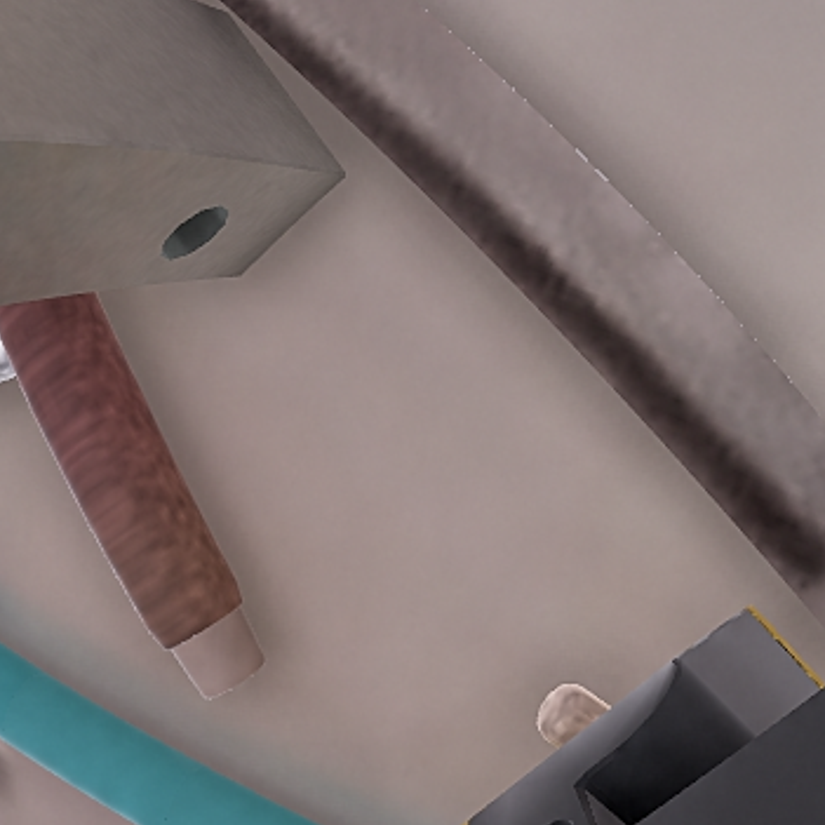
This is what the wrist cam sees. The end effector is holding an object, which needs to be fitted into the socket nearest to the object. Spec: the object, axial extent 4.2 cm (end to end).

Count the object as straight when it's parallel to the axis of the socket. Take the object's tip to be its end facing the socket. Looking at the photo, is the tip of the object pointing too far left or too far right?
It's pointing too far left.

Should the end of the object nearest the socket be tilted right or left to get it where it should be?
right

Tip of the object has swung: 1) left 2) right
1

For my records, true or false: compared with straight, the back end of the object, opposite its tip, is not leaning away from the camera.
False

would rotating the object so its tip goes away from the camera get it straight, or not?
yes

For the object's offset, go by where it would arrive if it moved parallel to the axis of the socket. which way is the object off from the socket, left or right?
right

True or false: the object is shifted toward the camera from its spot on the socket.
False

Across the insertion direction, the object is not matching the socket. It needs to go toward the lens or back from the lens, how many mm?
Toward the lens, 2 mm.
